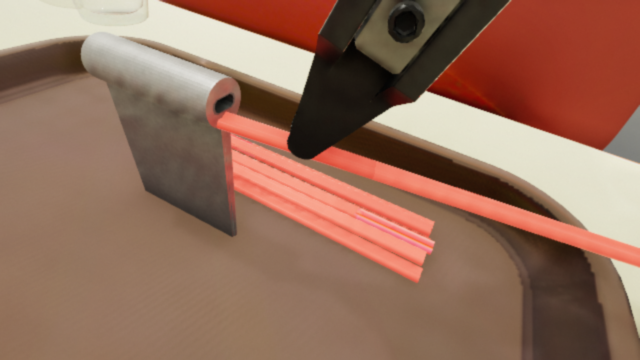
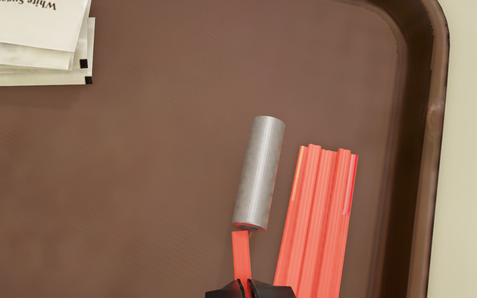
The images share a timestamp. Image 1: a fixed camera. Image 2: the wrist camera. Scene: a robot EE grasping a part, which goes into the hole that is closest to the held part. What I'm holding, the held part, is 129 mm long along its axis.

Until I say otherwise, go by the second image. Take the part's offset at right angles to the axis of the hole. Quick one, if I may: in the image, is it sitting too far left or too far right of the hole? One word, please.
left

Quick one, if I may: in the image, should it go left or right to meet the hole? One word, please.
right

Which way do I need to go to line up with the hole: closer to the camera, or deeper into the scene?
Closer to the camera.

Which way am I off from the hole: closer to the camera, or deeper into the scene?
Deeper into the scene.

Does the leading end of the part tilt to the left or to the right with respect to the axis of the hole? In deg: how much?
left, 15.0 degrees

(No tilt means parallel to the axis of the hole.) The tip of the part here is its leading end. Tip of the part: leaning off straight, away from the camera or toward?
Toward

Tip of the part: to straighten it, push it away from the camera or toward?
Away
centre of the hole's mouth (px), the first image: [224, 103]
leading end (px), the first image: [222, 119]
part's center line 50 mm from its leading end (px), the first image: [398, 178]
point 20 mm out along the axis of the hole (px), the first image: [287, 128]
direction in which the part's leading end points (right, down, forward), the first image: [-0.95, -0.31, 0.00]
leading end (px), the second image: [239, 231]
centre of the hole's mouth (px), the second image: [248, 227]
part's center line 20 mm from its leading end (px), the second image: [243, 281]
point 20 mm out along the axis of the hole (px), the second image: [239, 277]
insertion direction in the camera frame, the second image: [0.19, -0.92, 0.35]
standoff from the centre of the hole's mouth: 1.6 mm
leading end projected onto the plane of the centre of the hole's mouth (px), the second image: [240, 227]
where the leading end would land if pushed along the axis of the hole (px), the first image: [217, 117]

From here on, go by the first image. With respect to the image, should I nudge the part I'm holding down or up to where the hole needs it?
up

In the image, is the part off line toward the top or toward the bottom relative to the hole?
Toward the bottom

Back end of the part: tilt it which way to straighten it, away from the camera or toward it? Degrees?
Toward the camera, 16.4°

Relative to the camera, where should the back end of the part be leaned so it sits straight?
Toward the camera
